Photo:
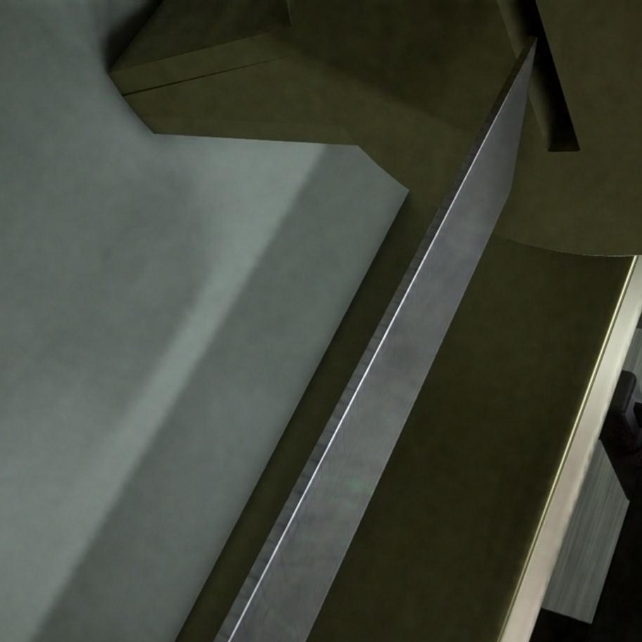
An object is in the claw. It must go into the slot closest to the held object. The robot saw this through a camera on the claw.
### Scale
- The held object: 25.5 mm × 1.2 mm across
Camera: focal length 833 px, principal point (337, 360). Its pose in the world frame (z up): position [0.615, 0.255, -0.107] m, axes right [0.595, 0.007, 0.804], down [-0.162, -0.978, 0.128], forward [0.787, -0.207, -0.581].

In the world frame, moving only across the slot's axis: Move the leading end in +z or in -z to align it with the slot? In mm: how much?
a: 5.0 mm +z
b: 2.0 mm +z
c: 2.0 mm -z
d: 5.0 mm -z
b

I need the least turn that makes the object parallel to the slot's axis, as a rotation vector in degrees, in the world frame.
[4, -4, 8]

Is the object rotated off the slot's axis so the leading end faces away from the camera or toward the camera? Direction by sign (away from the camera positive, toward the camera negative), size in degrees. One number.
+10

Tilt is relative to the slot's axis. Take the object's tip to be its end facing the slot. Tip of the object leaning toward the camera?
No

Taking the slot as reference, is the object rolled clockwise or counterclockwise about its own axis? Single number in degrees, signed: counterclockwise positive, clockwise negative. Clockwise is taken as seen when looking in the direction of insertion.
-22

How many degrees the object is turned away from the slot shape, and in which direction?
22° clockwise

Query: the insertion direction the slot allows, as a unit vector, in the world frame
[0.69, 0.72, 0.00]

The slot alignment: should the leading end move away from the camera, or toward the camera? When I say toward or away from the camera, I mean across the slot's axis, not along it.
toward
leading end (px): (519, 118)
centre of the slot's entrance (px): (539, 73)
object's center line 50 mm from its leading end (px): (391, 385)
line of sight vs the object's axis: 37°
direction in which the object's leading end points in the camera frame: [0.40, -0.73, 0.55]
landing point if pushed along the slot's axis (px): (531, 93)
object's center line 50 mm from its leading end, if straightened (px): (378, 418)
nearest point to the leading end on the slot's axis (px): (526, 99)
